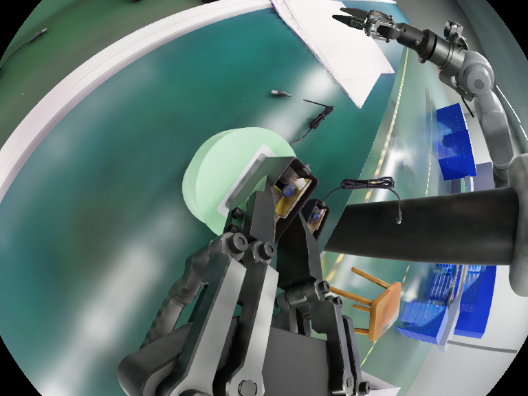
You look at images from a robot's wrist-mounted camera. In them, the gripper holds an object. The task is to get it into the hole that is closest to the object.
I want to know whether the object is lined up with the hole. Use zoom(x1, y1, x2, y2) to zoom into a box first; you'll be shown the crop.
zoom(190, 130, 300, 240)
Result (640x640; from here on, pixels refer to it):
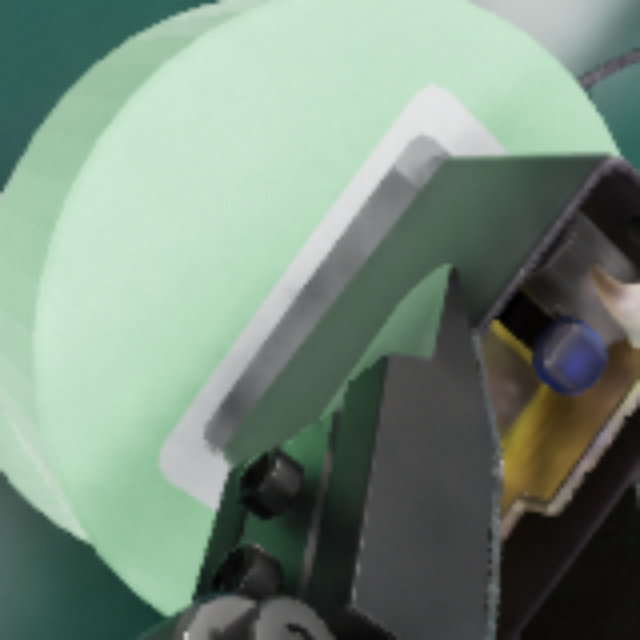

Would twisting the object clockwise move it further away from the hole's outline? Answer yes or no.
Yes

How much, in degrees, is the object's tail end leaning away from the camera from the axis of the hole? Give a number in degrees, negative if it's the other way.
-9

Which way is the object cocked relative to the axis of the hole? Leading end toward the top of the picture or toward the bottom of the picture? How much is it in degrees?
1° down
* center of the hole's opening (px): (381, 337)
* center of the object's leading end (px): (406, 359)
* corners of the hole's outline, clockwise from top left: (421, 125), (546, 248), (343, 541), (194, 440)
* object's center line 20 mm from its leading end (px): (471, 384)
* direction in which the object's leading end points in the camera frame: [-0.40, -0.17, 0.90]
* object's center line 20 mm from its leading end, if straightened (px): (491, 397)
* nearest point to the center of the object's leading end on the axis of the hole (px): (415, 352)
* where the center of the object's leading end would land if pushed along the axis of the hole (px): (371, 344)
